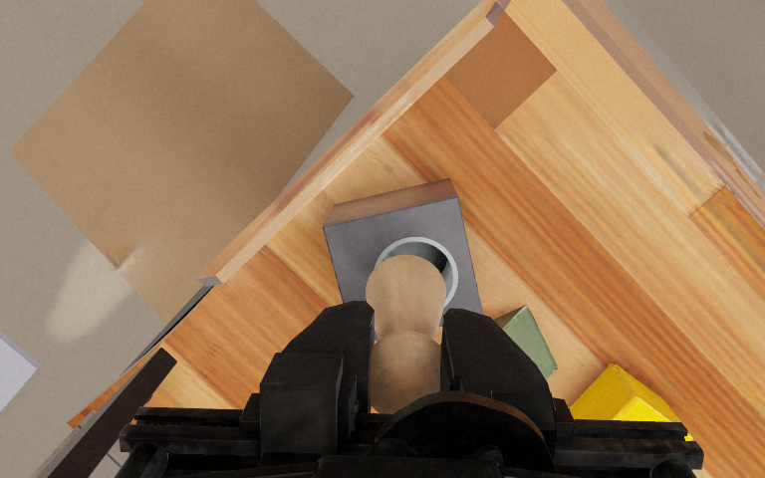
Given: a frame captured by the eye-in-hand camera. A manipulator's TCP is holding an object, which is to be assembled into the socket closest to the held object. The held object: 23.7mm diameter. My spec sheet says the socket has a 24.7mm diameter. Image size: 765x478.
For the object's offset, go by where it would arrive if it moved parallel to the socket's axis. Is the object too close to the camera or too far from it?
Too close
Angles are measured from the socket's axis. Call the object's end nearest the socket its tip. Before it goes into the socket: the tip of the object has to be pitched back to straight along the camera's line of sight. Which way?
Away from the lens
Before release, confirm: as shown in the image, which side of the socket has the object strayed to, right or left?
Left
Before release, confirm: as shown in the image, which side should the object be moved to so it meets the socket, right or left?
Right
